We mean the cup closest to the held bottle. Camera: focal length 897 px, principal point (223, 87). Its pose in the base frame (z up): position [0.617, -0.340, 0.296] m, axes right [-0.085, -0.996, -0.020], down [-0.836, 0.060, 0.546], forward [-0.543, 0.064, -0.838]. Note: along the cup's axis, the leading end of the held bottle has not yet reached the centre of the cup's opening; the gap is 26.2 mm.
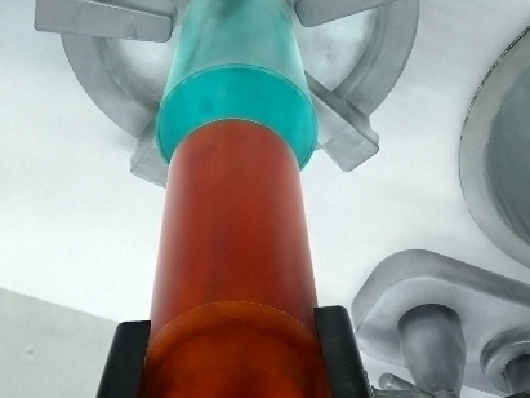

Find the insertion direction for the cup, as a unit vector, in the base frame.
[0.00, 0.00, -1.00]

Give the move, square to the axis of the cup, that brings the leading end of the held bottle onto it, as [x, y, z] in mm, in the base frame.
[-6.0, 0.0, 0.0]

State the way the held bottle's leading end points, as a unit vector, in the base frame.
[-0.13, 0.00, -0.99]

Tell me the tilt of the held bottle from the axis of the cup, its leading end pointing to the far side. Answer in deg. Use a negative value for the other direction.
7

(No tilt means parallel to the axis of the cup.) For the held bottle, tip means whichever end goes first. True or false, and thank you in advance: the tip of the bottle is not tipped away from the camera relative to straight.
False

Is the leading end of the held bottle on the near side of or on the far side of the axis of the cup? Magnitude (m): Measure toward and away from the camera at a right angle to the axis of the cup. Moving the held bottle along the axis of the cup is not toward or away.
Near side, 0.006 m

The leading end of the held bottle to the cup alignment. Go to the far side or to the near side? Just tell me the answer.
Far side

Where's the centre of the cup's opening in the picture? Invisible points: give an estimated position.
(236, 134)

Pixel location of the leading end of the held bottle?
(233, 173)

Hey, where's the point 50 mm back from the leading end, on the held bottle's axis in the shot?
(229, 293)

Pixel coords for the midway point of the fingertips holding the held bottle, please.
(234, 355)

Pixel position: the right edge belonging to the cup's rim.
(314, 135)

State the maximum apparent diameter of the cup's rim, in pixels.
154 px

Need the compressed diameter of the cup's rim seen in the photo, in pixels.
124 px

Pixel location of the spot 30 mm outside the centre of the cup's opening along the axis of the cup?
(235, 200)

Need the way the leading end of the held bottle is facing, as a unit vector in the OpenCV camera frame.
[0.03, -0.44, 0.90]

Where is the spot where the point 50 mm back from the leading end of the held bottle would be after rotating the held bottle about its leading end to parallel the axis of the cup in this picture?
(231, 314)

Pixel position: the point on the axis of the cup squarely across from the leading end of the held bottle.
(235, 190)

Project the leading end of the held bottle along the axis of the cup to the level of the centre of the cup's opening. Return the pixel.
(234, 117)
